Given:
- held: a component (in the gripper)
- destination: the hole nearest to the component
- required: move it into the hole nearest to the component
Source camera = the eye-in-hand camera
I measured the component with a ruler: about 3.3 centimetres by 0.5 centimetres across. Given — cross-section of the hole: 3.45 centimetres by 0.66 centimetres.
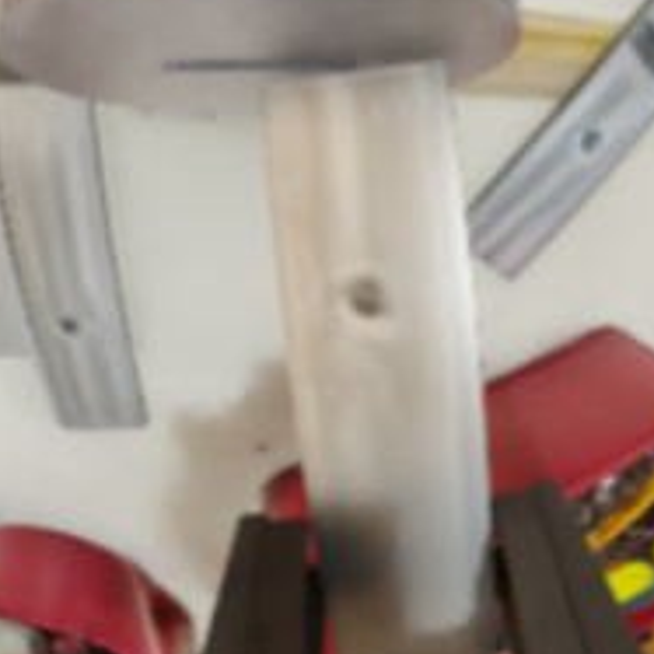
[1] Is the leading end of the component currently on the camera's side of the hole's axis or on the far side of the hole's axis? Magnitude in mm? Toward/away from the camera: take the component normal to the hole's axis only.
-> Can't tell exactly from this view: probably between 5.0 mm to the camera's side and 5.0 mm to the far side. A closer look or another angle would help.
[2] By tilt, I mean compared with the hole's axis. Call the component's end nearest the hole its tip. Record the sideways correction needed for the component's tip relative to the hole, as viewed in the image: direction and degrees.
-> Right, 4°
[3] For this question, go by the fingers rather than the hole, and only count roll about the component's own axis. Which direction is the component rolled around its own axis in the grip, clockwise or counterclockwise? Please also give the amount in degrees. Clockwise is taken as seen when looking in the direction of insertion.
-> Counterclockwise, 10 deg
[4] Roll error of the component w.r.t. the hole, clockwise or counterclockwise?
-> Counterclockwise
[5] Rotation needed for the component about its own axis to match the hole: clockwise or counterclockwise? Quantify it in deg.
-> Clockwise, 22 deg
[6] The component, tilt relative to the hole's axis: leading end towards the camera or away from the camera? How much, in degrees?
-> Towards, 1 deg
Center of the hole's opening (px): [258, 65]
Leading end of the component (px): [351, 75]
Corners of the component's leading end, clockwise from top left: [256, 87], [446, 58], [447, 65], [265, 92]
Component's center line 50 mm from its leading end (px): [383, 365]
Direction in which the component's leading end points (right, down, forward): [-0.11, -0.99, 0.07]
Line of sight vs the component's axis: 77 deg
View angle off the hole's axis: 74 deg
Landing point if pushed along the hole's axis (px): [350, 59]
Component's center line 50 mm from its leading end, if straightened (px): [363, 368]
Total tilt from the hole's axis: 4 deg
